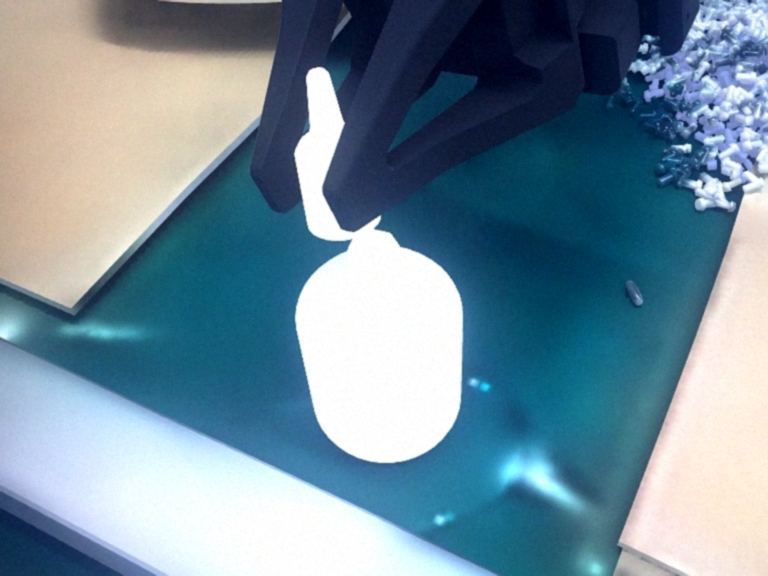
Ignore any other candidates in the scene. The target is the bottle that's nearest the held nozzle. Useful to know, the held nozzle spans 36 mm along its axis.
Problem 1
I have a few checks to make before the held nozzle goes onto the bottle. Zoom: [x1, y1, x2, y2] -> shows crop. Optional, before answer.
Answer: [170, 10, 550, 390]
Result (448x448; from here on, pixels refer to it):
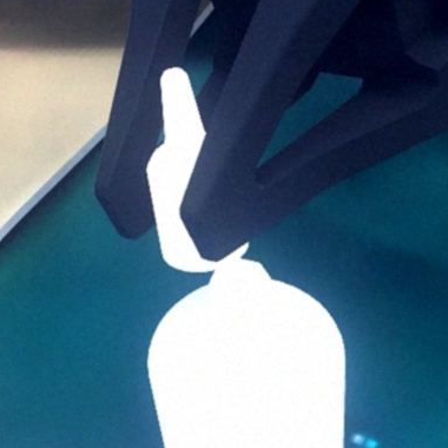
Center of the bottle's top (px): (240, 281)
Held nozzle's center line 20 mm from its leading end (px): (189, 156)
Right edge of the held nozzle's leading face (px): (249, 240)
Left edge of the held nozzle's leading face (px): (161, 252)
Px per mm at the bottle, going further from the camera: 3.6
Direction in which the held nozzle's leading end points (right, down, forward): [0.12, 0.78, 0.62]
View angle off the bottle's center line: 40°
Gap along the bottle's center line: 18.3 mm
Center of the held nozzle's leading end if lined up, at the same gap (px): (235, 221)
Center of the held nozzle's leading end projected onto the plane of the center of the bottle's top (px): (212, 305)

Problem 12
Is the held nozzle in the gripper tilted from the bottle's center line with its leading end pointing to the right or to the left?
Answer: Right

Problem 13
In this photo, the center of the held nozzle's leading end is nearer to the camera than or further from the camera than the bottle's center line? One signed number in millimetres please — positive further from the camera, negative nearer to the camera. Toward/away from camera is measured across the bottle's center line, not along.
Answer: -5.8

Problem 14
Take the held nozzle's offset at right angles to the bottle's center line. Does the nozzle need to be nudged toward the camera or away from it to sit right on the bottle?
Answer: Away from it

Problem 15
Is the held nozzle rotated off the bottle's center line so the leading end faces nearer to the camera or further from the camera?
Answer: Nearer

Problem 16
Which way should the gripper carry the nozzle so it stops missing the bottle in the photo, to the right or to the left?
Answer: It should carry it to the right.
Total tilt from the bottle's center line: 14°
